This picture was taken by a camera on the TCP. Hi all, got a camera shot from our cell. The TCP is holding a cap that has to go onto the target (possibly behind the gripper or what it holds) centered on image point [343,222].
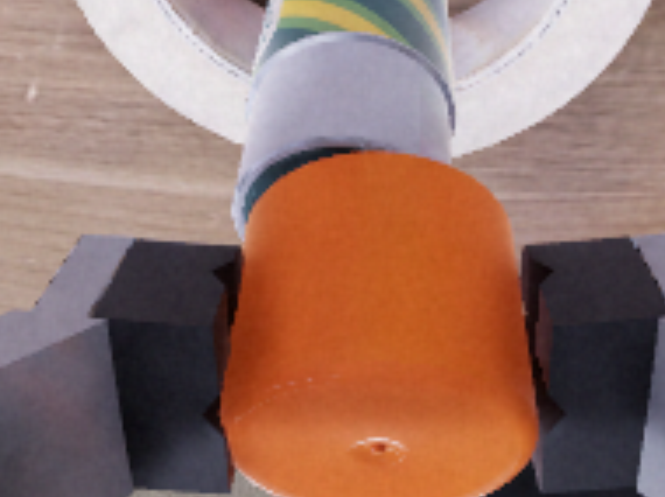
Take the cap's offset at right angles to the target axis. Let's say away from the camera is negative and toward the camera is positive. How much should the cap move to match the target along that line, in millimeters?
-4.7 mm
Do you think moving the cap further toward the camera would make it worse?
Yes
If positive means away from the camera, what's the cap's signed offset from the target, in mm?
-4.7 mm
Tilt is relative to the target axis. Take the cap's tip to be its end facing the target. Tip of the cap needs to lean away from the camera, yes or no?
Yes
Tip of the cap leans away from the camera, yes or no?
No
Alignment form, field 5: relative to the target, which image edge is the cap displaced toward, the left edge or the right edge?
Right edge
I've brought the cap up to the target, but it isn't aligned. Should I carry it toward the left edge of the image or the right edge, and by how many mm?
The left edge, 3.8 mm
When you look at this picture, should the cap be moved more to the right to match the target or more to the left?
left
